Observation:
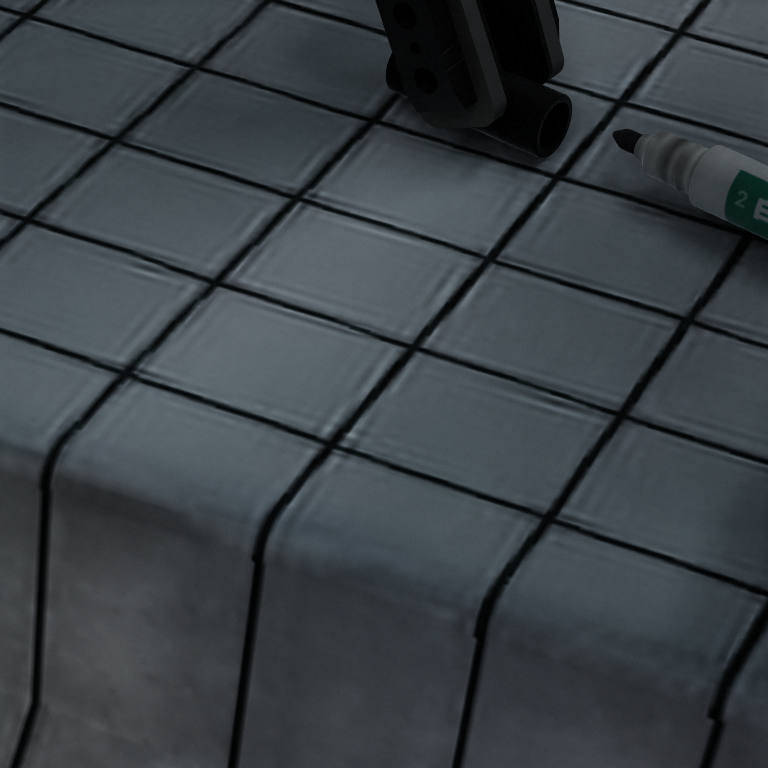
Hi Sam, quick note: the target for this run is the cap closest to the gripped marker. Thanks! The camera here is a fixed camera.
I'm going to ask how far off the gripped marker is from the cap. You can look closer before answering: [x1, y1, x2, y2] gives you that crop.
[508, 0, 768, 260]
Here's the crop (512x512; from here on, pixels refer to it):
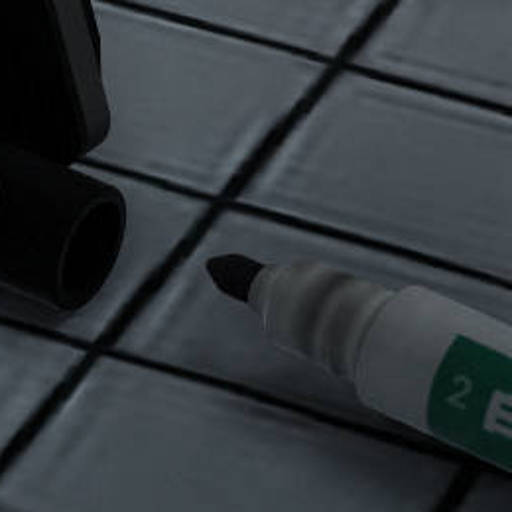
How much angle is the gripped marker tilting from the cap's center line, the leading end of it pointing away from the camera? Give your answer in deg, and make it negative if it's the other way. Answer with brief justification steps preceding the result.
Leading end at (208, 263)
30 mm back along its center line: (421, 358)
If it were straight, that would be at (430, 355)
The difference has a component of 6.7 px toward the camera
At about 3.25 px/mm, that's 6.7 / 3.25 = 2.1 mm
Its tail end leans asin(2.1 / 30) = 4° that way, so its leading end points away from the camera
So: 4
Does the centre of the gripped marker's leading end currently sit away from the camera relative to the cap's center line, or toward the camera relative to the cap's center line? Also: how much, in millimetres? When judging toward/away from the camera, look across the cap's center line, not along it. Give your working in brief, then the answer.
Leading end at (208, 263), cap at (91, 249)
Gap along the axis ≈ 13.5 mm
Pushed straight in, it lands at (110, 222)
Its miss has a component of 7.5 px away from the camera
Scale that way ≈ 3.62 px/mm
Offset = 7.5 / 3.62 = 2.1 mm
So: 2.1 mm away
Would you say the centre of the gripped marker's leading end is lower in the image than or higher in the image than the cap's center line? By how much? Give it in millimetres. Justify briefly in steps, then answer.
Leading end at (208, 263), cap at (91, 249)
Gap along the axis ≈ 13.5 mm
Pushed straight in, it lands at (110, 222)
Its miss has a component of 32.7 px up in the image
Scale that way ≈ 8.59 px/mm
Offset = 32.7 / 8.59 = 3.8 mm
So: 3.8 mm higher
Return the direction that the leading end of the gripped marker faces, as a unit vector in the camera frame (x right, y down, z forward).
[-0.77, -0.40, 0.50]
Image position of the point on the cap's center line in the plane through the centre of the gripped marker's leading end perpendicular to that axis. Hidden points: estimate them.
(188, 290)
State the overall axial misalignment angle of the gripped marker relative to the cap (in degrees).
4
